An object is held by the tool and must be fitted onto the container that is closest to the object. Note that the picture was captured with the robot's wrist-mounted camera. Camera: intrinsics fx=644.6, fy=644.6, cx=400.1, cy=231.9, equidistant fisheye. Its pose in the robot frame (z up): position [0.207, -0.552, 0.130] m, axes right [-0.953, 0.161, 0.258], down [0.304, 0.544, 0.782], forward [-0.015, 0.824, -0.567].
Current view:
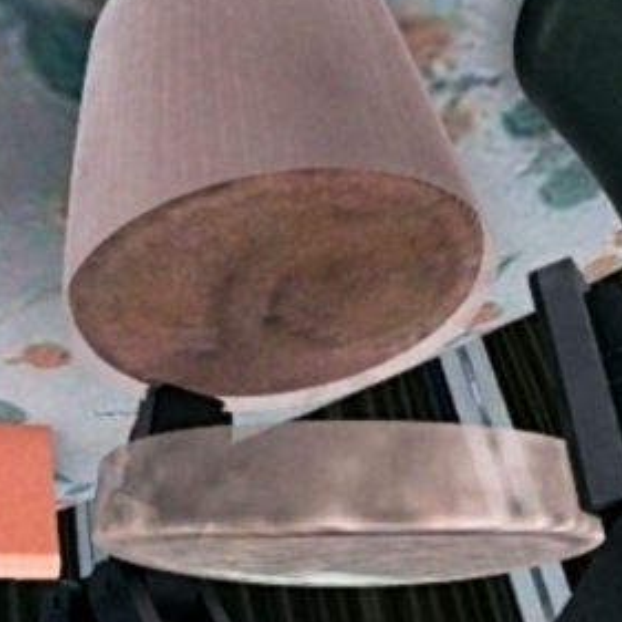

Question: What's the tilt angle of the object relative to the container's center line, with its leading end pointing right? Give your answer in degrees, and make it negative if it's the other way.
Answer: 12
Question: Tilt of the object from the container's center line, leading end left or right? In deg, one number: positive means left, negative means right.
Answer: -12
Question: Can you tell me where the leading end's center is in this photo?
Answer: (348, 498)
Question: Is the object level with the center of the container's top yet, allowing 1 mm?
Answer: no
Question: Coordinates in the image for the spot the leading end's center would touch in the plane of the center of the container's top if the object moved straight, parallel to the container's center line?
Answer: (308, 327)
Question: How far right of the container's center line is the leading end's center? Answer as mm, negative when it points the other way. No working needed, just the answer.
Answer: 3.7
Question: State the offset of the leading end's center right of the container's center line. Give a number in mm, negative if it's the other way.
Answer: 3.7
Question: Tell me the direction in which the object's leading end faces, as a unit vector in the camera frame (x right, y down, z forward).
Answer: [-0.04, -0.81, 0.58]
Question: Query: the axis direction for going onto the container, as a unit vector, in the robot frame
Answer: [0.00, 0.00, -1.00]
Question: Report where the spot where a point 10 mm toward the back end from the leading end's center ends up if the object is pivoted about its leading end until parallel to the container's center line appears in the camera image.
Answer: (362, 555)
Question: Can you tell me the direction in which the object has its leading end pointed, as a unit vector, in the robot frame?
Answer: [-0.21, 0.03, -0.98]
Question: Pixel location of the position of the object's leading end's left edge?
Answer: (115, 489)
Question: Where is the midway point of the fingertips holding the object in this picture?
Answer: (348, 327)
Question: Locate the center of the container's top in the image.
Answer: (284, 310)
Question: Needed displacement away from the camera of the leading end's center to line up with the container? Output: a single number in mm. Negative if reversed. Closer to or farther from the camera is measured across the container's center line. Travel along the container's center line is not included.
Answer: -7.8
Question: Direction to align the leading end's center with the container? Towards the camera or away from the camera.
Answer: towards
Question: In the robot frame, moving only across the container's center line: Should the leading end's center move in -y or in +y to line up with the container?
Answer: -y
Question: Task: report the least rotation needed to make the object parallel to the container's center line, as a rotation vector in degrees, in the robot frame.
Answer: [-2, -12, 0]
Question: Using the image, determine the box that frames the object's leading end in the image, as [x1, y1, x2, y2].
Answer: [99, 420, 595, 534]
